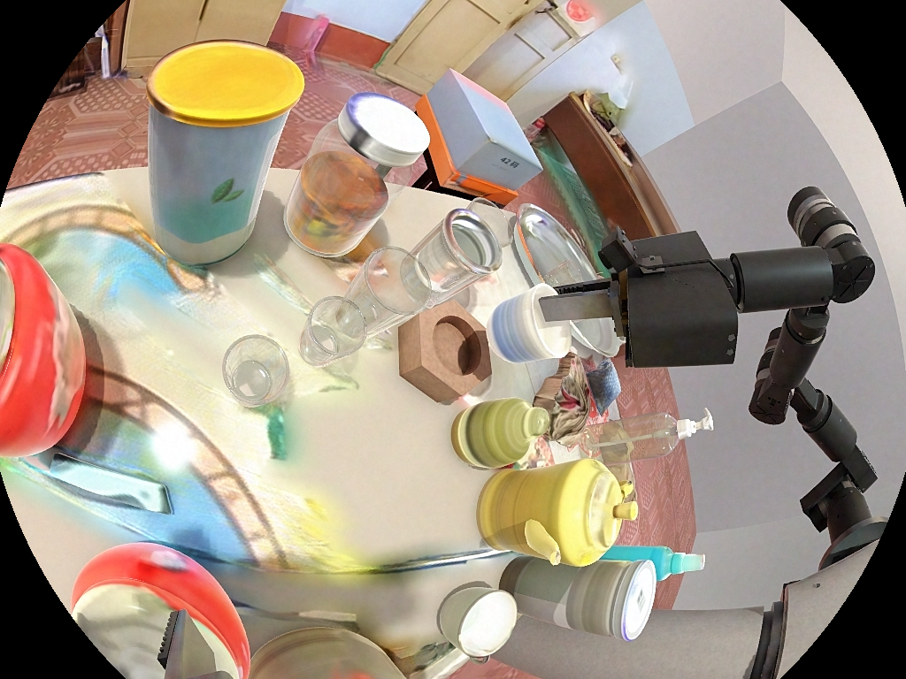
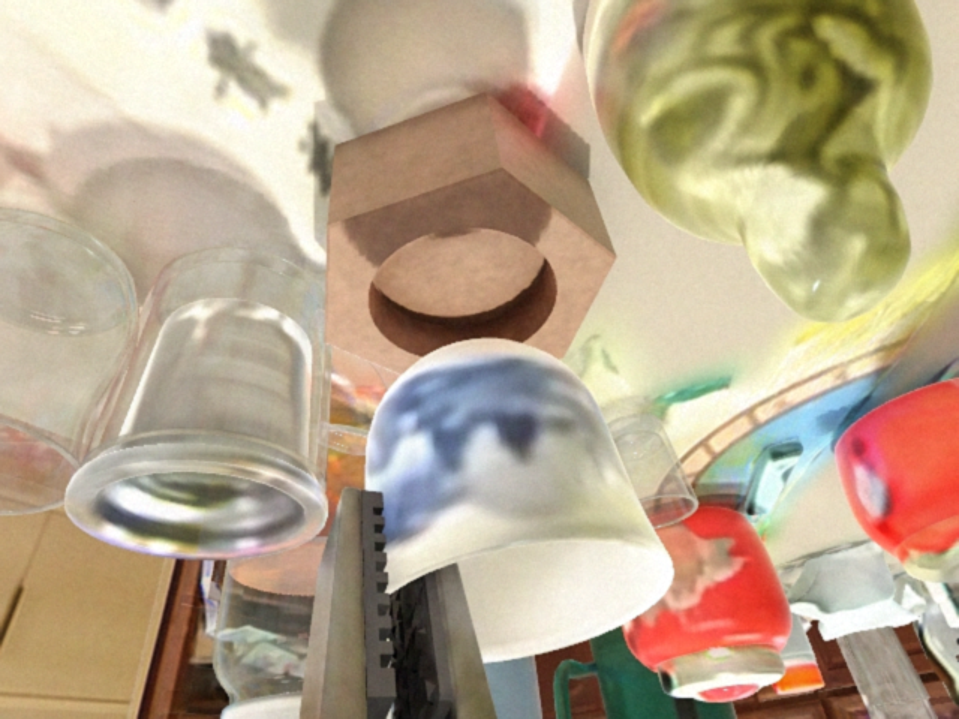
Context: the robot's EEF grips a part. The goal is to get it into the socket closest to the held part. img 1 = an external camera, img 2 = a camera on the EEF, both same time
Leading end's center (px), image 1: x=500, y=336
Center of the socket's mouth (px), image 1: x=458, y=344
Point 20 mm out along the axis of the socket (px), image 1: x=471, y=338
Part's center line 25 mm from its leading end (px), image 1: x=522, y=329
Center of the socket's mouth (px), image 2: x=463, y=303
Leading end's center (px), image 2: x=475, y=391
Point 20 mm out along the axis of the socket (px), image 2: x=469, y=349
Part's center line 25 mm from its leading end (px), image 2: x=490, y=471
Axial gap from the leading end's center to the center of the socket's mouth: 45 mm
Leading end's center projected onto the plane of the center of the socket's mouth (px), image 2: x=461, y=273
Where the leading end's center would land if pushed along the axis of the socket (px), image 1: x=468, y=350

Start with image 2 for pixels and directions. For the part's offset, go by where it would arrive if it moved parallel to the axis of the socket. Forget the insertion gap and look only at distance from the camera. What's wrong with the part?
Too close to the camera.

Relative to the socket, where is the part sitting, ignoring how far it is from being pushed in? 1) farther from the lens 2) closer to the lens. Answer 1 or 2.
2

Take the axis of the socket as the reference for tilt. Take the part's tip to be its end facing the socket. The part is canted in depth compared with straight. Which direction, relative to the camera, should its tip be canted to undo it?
Toward the camera
